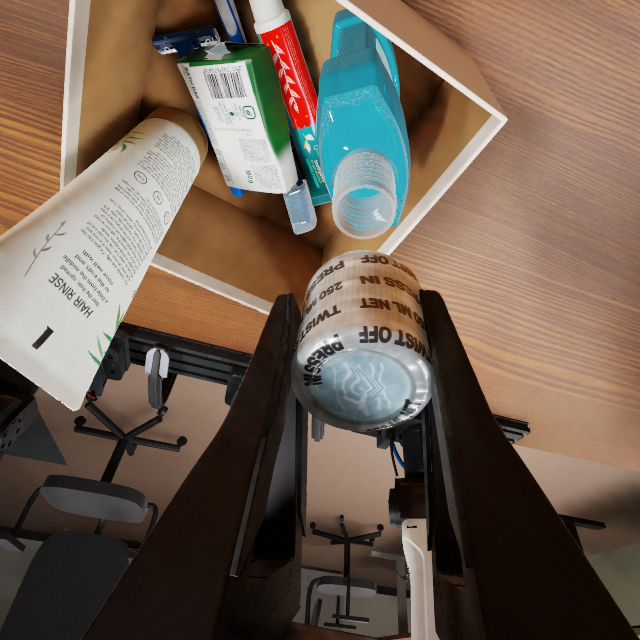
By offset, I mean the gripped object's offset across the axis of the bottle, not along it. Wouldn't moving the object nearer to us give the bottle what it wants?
No

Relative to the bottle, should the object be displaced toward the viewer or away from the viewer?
Away from the viewer

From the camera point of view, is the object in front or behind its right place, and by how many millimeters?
In front, 3.2 mm

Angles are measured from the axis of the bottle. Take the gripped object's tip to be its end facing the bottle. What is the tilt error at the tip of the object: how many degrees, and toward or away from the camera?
11° away from the camera

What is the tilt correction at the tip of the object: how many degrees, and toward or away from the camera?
11° toward the camera

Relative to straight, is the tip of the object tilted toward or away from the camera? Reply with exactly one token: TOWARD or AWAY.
AWAY
